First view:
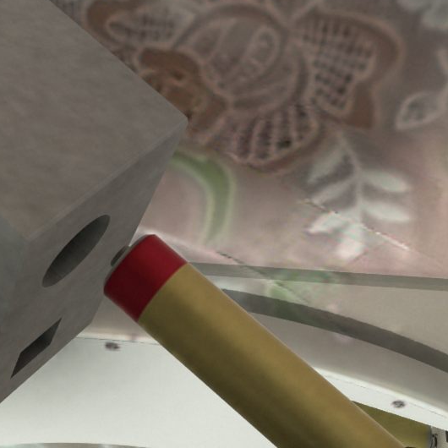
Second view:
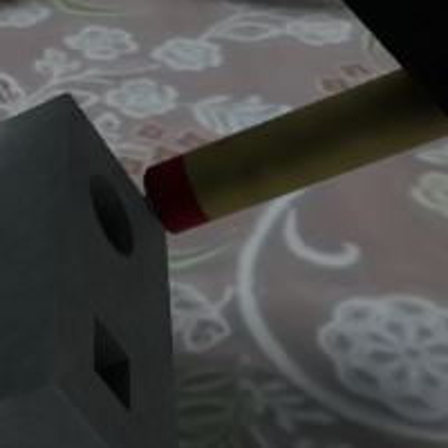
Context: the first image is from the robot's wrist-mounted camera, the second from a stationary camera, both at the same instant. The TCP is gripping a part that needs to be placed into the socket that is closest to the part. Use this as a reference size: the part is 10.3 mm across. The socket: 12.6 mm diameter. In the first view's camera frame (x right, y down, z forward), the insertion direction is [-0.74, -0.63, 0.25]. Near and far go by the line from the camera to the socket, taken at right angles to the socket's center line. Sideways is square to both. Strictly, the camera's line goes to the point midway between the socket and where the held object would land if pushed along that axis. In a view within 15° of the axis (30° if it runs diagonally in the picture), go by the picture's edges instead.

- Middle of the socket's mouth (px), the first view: [76, 251]
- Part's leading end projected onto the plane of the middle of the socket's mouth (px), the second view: [120, 216]
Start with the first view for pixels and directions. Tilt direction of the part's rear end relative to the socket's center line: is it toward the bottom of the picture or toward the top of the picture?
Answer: Up
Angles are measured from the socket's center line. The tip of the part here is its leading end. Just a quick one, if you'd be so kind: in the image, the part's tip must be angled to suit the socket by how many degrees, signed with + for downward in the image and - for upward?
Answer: -2°
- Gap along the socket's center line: 4.7 mm
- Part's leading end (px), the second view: [149, 205]
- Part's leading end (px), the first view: [118, 254]
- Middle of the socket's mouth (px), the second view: [112, 214]
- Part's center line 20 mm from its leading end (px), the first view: [236, 356]
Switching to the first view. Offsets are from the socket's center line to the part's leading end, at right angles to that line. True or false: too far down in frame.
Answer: False
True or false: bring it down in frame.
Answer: True
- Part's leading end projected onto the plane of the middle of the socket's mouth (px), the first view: [93, 231]
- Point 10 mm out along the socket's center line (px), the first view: [131, 302]
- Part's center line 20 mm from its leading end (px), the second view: [283, 155]
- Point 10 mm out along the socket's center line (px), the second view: [175, 189]
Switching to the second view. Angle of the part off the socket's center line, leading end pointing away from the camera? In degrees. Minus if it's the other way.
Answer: -1
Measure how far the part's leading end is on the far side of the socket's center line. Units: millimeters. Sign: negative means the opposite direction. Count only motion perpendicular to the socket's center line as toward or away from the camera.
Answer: 3.3
